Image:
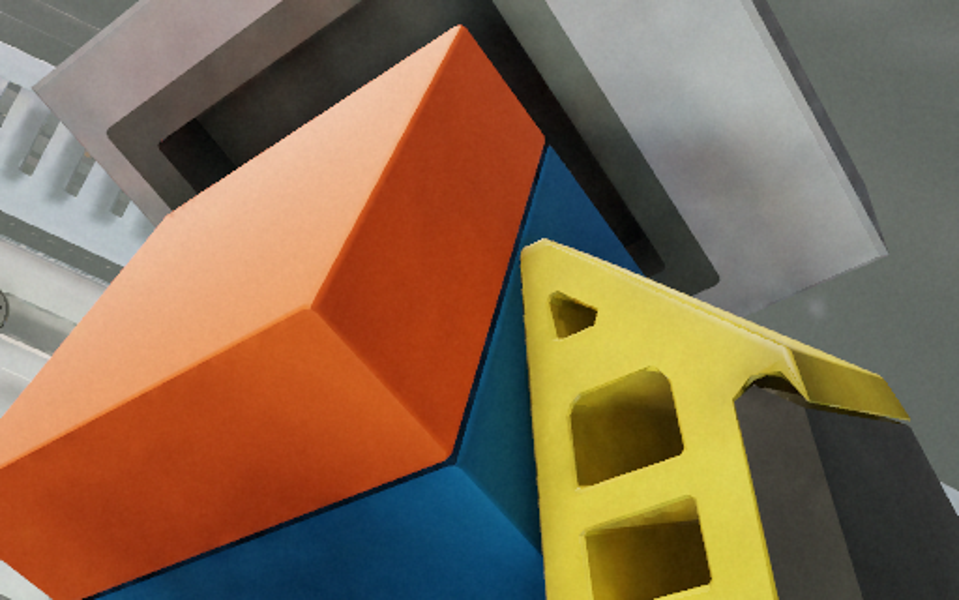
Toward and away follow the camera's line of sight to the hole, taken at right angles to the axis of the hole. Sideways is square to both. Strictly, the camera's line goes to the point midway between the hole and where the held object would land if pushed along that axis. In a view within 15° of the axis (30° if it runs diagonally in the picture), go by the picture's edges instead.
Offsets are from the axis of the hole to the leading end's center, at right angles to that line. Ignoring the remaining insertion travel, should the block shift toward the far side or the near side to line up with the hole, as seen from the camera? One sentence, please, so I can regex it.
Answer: It should shift toward the near side.
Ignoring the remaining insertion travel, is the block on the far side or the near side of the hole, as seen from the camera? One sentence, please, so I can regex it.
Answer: It is on the far side.
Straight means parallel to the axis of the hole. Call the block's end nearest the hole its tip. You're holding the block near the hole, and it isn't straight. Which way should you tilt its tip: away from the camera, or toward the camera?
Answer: away
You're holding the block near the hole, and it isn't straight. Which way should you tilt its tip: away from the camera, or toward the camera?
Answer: away
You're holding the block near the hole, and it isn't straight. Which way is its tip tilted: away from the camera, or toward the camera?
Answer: toward
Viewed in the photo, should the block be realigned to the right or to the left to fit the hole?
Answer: Left
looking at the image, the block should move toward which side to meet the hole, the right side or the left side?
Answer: the left side
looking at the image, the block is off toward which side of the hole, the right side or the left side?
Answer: the right side
